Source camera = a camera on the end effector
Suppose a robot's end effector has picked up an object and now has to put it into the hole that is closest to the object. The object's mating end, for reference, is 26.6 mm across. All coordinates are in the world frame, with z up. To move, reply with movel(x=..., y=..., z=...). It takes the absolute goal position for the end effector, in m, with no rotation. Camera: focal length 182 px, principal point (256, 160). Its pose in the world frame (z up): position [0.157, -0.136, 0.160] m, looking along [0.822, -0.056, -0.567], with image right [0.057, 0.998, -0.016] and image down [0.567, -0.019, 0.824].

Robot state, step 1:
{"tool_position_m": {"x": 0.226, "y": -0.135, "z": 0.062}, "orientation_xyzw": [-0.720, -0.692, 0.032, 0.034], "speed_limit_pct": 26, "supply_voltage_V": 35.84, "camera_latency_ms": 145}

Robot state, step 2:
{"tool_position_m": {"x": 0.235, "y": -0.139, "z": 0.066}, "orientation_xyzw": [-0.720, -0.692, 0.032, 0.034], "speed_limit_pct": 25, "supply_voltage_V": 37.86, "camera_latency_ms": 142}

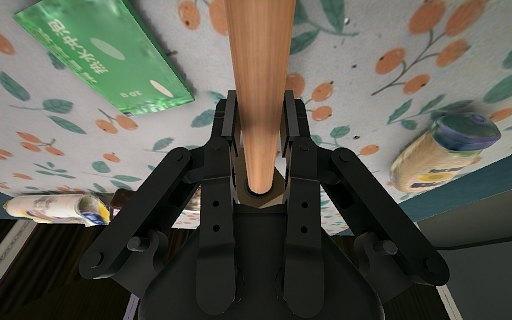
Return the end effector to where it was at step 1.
movel(x=0.226, y=-0.135, z=0.062)
